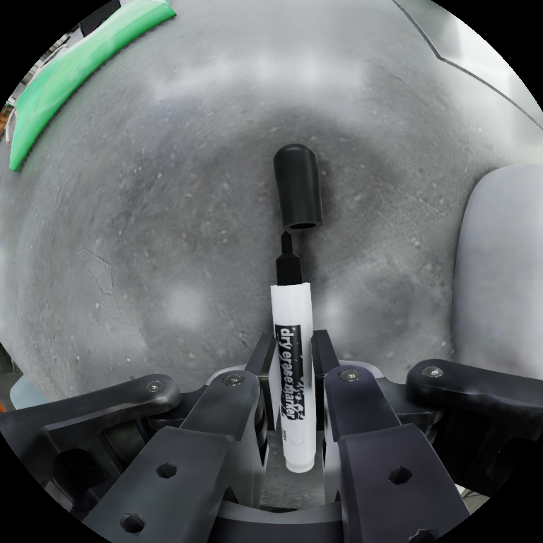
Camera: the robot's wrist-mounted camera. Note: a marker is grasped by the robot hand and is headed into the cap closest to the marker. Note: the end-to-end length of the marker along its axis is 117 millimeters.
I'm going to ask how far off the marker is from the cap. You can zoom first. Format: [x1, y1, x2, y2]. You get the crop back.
[220, 190, 340, 310]
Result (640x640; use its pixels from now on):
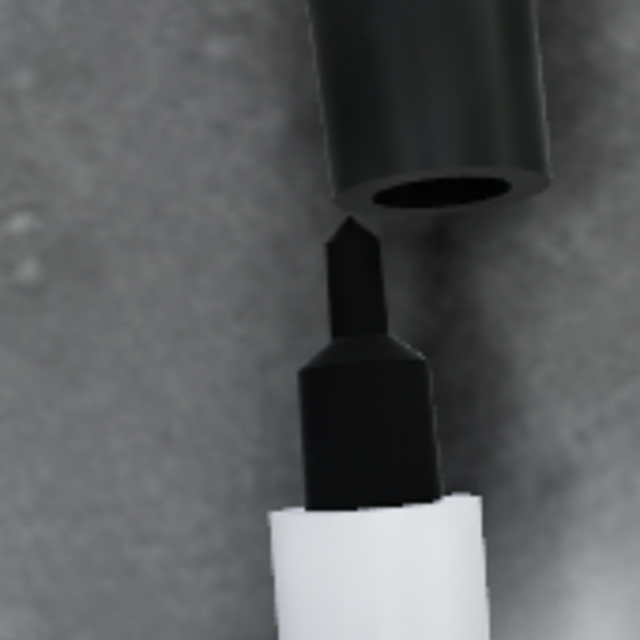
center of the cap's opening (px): (441, 193)
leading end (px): (349, 214)
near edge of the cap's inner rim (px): (443, 177)
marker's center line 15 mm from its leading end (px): (367, 421)
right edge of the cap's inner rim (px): (512, 187)
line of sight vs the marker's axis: 79°
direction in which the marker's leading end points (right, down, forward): [-0.08, -1.00, 0.01]
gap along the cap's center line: 1.4 mm
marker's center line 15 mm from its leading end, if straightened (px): (367, 421)
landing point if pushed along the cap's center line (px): (347, 196)
